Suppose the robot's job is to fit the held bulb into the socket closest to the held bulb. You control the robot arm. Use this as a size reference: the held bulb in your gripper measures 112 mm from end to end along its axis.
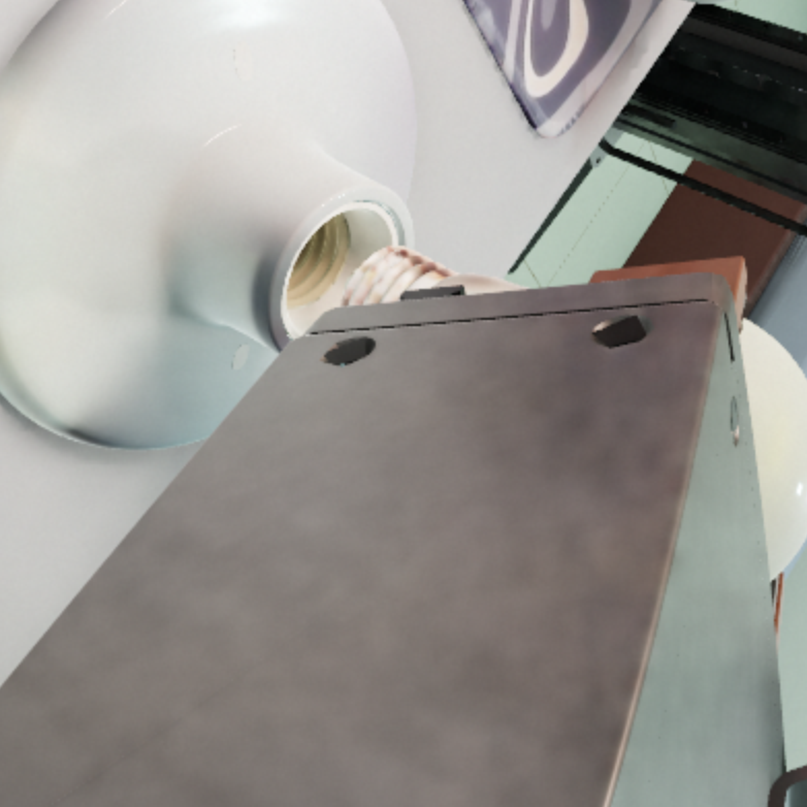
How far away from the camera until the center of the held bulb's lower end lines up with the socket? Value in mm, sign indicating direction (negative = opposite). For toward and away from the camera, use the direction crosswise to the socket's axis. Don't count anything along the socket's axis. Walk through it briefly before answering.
Leading end at [355, 284], socket at [346, 279]
Gap along the axis ≈ 2.8 mm
Pushed straight in, it lands at [347, 279]
Its miss has a component of 0.6 px away from the camera
Scale that way ≈ 2.74 px/mm
Offset = 0.6 / 2.74 = 0.2 mm
Final answer: -0.2

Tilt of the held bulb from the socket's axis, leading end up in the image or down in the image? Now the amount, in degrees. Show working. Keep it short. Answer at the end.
Leading end at [355, 284]
50 mm back along its center line: [531, 384]
If it were straight, that would be at [529, 382]
The difference has a component of 0.6 px down in the image
At about 5.03 px/mm, that's 0.6 / 5.03 = 0.1 mm
Its back end leans asin(0.1 / 50) = 0° that way
Final answer: 0°

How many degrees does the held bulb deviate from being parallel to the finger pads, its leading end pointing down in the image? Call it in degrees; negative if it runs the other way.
-20

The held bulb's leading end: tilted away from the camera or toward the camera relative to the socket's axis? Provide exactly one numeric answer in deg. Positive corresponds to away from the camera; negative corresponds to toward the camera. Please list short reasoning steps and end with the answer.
Leading end at [355, 284]
50 mm back along its center line: [531, 384]
If it were straight, that would be at [529, 382]
The difference has a component of 2.7 px away from the camera
At about 2.26 px/mm, that's 2.7 / 2.26 = 1.2 mm
Its back end leans asin(1.2 / 50) = 1° that way, so its leading end points toward the camera
Final answer: -1

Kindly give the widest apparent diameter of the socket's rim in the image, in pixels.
166 px

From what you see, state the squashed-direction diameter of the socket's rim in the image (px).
103 px

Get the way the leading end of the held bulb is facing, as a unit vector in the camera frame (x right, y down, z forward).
[-0.74, -0.40, 0.55]

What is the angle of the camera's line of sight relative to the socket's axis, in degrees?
52°
